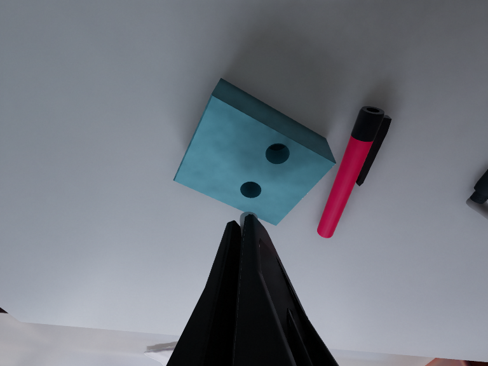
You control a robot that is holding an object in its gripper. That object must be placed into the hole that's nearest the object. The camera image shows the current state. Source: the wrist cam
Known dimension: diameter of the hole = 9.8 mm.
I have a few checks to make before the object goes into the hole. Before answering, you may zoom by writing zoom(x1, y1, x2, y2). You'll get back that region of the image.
zoom(220, 160, 320, 260)
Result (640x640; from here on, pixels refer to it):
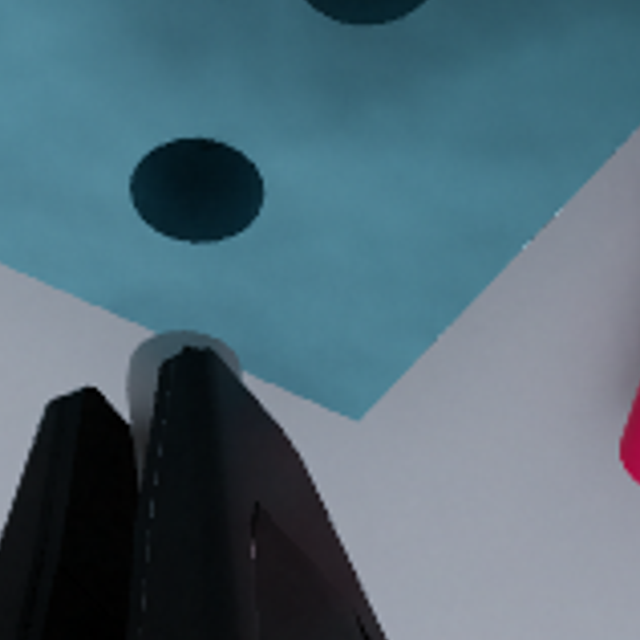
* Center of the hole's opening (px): (197, 192)
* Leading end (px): (184, 370)
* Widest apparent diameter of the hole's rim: 135 px
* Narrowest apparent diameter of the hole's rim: 105 px
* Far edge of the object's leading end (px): (181, 408)
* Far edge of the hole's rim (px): (192, 243)
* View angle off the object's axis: 47 degrees
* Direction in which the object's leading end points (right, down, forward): [0.07, -0.63, 0.77]
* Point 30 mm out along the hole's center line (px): (167, 524)
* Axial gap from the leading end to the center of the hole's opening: 13 mm
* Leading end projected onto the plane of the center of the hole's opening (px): (195, 242)

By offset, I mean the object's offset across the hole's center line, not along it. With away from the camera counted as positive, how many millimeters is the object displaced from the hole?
5 mm
